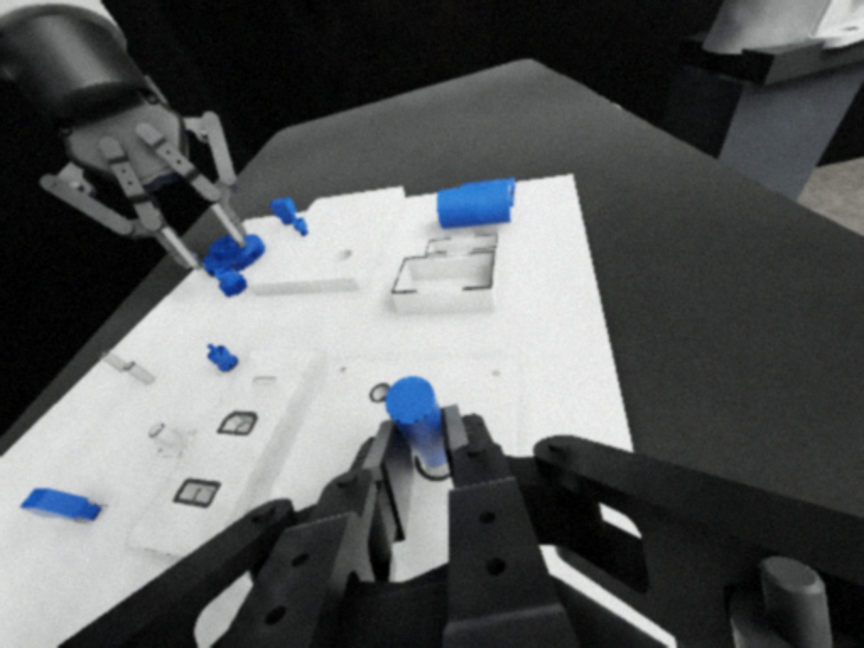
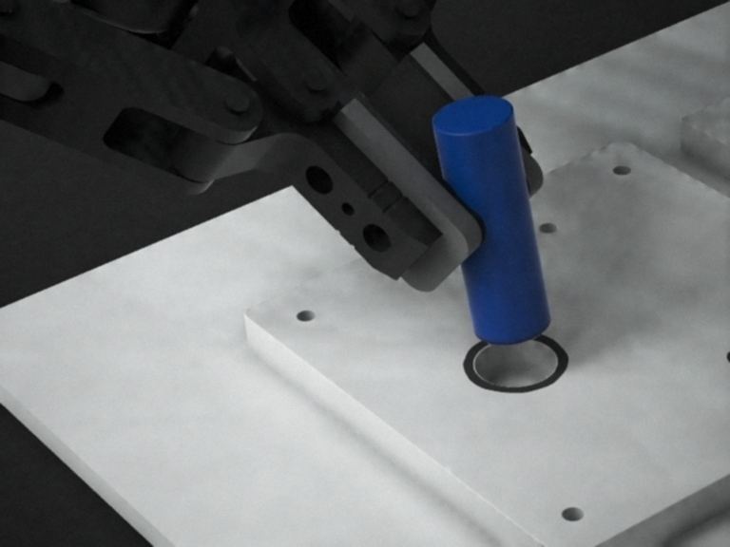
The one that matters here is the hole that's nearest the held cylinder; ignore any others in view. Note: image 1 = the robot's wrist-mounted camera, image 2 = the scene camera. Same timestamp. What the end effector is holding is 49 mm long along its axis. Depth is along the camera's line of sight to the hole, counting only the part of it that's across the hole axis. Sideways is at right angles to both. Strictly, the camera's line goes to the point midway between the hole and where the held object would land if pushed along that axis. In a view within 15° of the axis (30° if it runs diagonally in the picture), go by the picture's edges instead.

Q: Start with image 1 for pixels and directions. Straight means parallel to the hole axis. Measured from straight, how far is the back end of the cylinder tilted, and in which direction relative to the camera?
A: 8°, toward the camera
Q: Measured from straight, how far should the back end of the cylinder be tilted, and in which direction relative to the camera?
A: 8°, away from the camera
